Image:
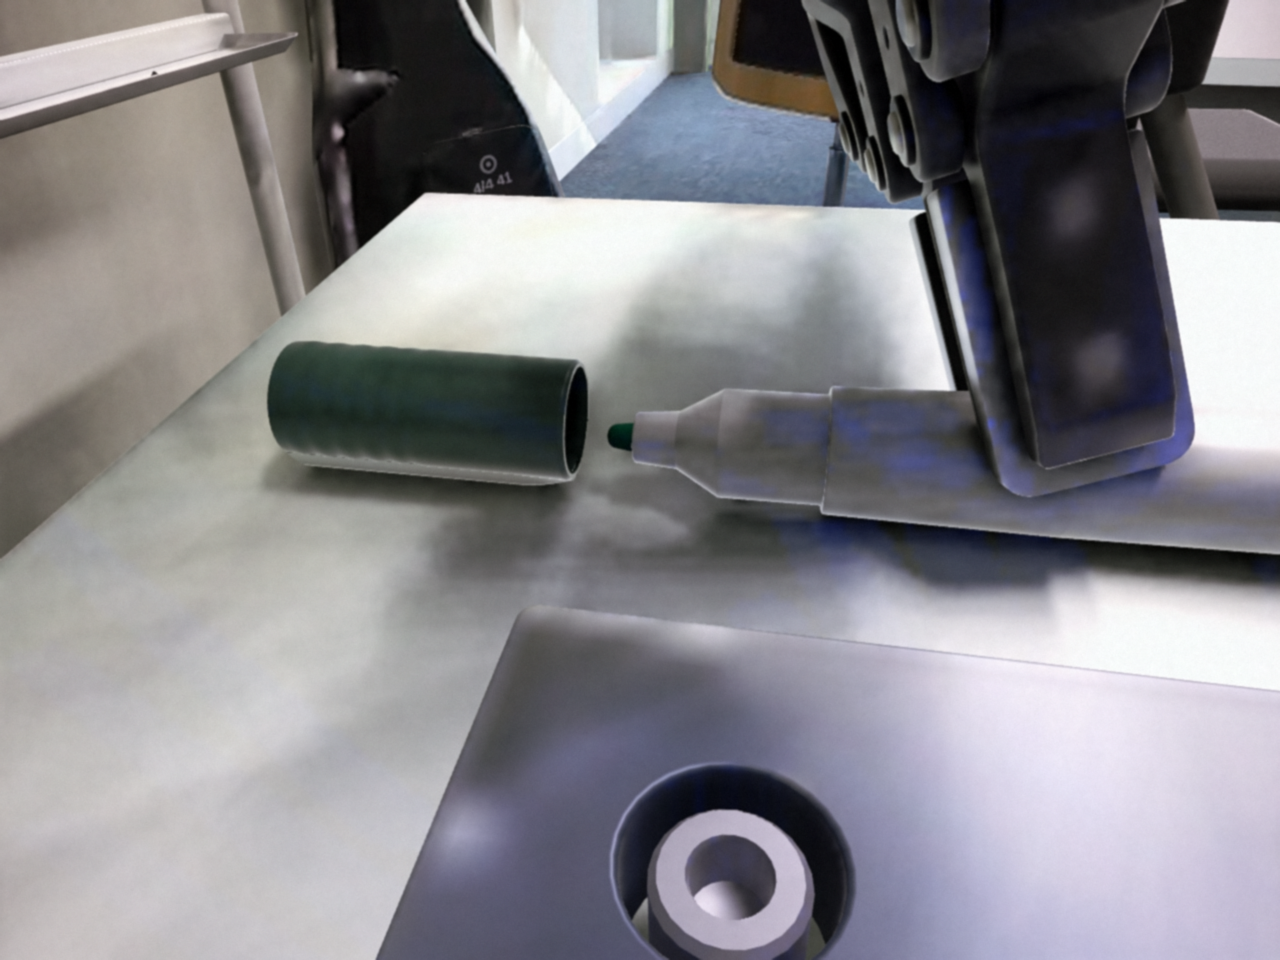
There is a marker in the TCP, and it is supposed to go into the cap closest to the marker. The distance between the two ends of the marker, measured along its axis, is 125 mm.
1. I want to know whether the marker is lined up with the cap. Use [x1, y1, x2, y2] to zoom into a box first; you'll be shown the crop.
[490, 310, 760, 580]
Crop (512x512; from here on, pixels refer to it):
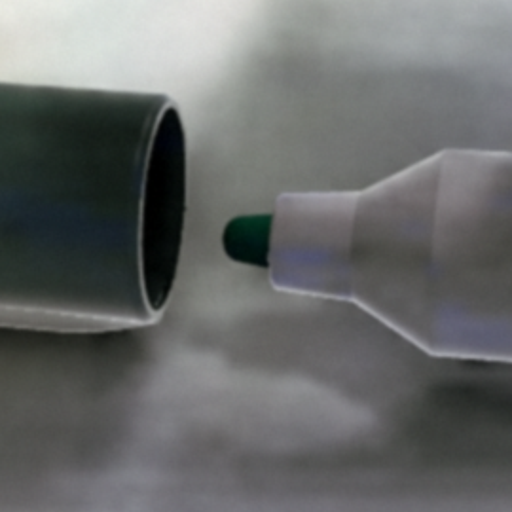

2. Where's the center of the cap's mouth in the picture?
x=164, y=209

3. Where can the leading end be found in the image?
x=223, y=237

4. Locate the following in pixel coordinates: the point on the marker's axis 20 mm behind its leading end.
x=494, y=256

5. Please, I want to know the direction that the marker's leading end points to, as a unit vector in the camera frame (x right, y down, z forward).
[-0.98, -0.08, 0.16]

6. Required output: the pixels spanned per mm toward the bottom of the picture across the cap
13.5

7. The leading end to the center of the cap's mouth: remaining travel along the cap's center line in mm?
4.6 mm

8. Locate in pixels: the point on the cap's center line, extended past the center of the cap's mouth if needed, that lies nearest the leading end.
x=225, y=214

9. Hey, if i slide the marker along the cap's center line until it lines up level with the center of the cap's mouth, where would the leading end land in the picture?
x=163, y=232

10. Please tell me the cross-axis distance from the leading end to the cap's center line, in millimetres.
1.7 mm
